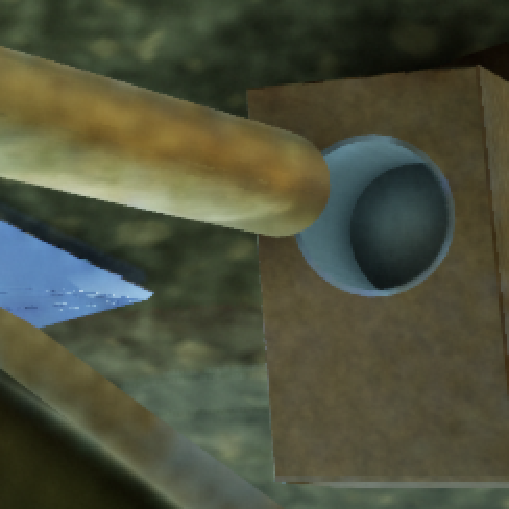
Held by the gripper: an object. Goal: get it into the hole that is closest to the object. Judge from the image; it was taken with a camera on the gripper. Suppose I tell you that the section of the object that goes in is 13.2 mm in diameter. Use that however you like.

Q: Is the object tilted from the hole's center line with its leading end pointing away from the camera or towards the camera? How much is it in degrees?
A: towards, 1.4 degrees

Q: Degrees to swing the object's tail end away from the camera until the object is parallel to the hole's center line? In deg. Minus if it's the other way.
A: -1.4

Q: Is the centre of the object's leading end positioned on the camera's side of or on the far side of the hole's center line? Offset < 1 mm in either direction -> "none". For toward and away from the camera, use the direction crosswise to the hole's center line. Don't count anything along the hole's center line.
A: far side

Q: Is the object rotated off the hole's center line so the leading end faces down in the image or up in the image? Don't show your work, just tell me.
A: up
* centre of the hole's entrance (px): (371, 214)
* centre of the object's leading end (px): (282, 184)
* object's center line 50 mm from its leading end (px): (102, 133)
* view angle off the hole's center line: 18.6 degrees
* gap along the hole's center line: 11.2 mm
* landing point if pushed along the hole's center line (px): (313, 196)
